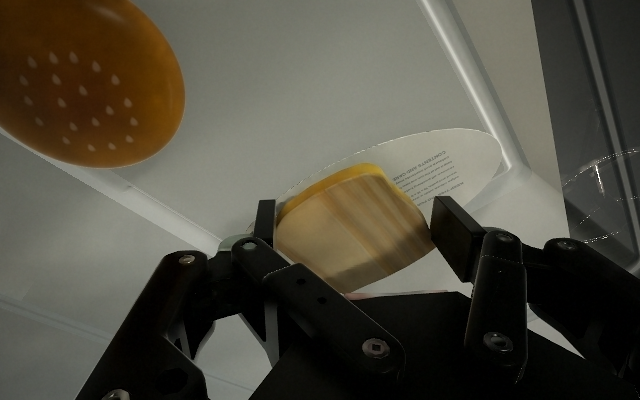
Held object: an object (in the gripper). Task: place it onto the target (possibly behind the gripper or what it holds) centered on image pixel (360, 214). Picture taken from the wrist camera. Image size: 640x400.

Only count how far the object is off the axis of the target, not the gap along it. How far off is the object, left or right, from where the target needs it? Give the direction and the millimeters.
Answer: 5.3 mm left
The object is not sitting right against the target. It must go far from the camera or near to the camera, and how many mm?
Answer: Far from the camera, by 6.2 mm.
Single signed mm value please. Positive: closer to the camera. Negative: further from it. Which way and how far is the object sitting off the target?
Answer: 6.2
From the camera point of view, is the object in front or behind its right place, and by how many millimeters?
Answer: In front, 6.2 mm
